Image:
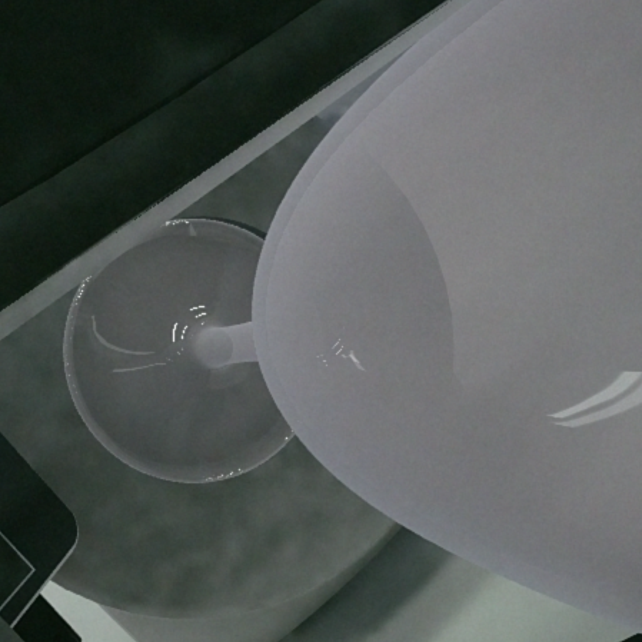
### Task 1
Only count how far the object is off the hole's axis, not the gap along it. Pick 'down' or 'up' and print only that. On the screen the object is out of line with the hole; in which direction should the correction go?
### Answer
up

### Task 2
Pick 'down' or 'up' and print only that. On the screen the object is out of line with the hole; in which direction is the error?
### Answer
down

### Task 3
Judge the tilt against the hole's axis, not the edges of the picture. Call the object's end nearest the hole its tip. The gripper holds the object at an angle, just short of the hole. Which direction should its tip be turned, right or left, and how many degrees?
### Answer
Right, 4 degrees

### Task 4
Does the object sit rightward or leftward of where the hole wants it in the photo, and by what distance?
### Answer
Leftward, 3 mm

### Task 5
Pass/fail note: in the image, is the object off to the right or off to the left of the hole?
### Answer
Off to the left
